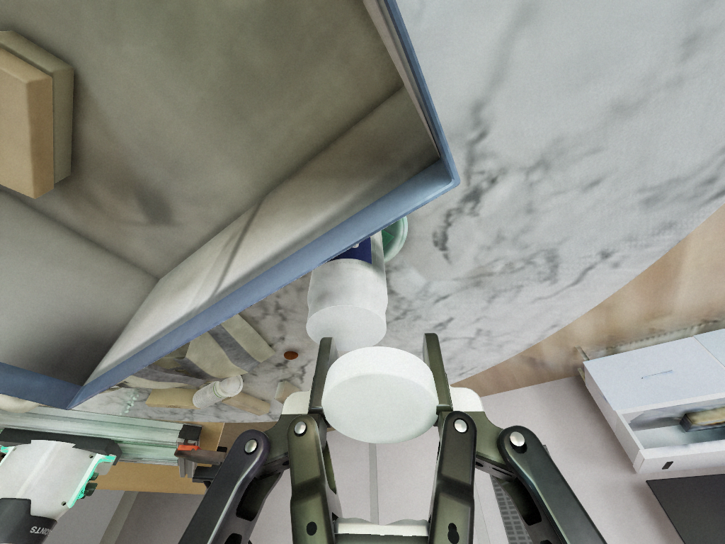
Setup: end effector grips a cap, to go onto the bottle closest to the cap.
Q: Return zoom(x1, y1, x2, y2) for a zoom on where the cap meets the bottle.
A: zoom(250, 250, 500, 500)
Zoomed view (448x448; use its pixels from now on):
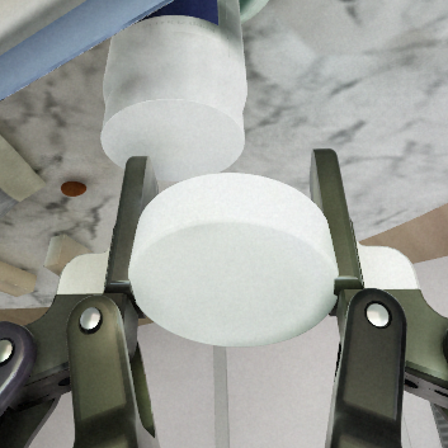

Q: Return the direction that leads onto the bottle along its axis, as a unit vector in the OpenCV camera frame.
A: [-0.01, -0.69, 0.72]

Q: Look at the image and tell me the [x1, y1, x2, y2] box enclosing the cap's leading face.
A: [136, 172, 330, 299]

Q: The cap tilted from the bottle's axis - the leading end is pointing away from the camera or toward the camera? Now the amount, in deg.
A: 13.6 degrees away

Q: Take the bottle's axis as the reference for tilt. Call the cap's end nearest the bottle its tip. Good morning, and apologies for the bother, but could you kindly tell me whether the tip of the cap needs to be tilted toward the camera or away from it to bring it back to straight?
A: Toward

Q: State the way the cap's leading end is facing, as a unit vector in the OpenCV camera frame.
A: [0.06, -0.50, 0.86]

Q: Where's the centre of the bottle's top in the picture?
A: (172, 144)

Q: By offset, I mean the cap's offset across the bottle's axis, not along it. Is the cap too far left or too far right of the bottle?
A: right

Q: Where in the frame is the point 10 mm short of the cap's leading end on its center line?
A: (232, 278)

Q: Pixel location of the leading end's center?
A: (232, 242)

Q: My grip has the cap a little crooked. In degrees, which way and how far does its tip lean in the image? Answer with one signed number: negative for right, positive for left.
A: -3.6°

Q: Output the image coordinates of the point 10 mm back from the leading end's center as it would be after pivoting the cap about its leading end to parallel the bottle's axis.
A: (234, 283)

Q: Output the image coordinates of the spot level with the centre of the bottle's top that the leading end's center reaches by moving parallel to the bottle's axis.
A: (227, 142)
